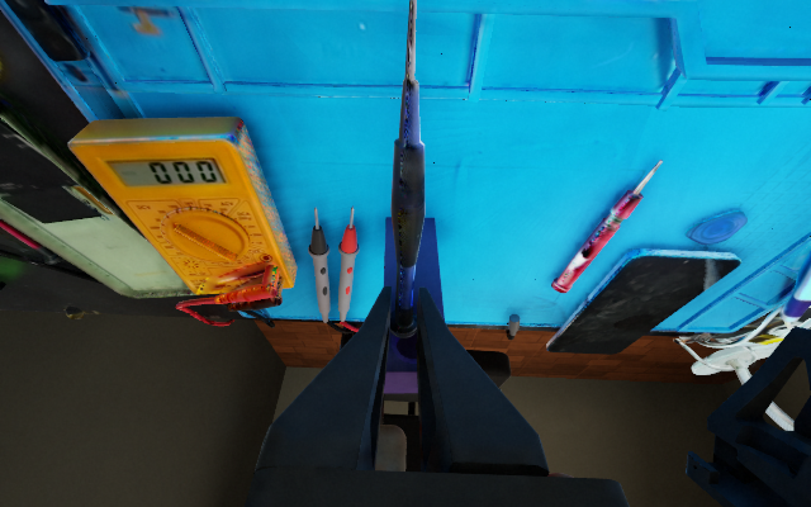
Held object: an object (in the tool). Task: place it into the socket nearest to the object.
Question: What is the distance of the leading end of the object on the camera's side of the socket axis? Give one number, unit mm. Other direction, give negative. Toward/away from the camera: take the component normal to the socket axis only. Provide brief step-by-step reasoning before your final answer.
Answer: Leading end at [403, 326], socket at [413, 341]
Gap along the axis ≈ 11.4 mm
Pushed straight in, it lands at [402, 337]
Its miss has a component of 3.0 px away from the camera
Scale that way ≈ 2.04 px/mm
Offset = 3.0 / 2.04 = 1.5 mm
So: -1.5

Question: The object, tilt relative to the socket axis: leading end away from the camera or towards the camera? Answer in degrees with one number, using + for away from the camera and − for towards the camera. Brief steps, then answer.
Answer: Leading end at [403, 326]
50 mm back along its center line: [406, 235]
If it were straight, that would be at [405, 255]
The difference has a component of 21.8 px away from the camera
At about 2.33 px/mm, that's 21.8 / 2.33 = 9.4 mm
Its tail end leans asin(9.4 / 50) = 11° that way, so its leading end points towards the camera
So: -11

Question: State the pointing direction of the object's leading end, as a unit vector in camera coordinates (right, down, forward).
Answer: [-0.03, 0.76, 0.65]

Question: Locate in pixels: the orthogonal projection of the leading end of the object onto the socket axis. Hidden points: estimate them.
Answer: [414, 330]
